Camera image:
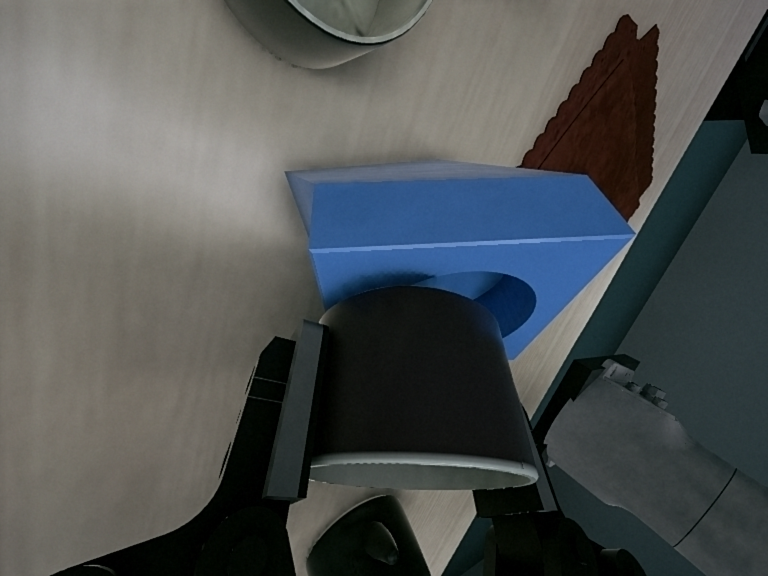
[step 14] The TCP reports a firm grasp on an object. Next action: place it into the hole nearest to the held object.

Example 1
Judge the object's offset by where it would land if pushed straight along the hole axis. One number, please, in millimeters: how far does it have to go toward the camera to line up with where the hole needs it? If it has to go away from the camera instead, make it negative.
-12.2 mm

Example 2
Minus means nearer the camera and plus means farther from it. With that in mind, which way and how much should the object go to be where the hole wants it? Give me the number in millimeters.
+12.2 mm

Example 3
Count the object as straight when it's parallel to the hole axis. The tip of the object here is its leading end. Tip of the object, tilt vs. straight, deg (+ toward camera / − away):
-3°

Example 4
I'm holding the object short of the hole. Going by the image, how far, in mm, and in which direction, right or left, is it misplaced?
15.3 mm, left

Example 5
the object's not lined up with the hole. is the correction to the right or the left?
to the right

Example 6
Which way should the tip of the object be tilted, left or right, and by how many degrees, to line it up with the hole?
Left, 6 degrees
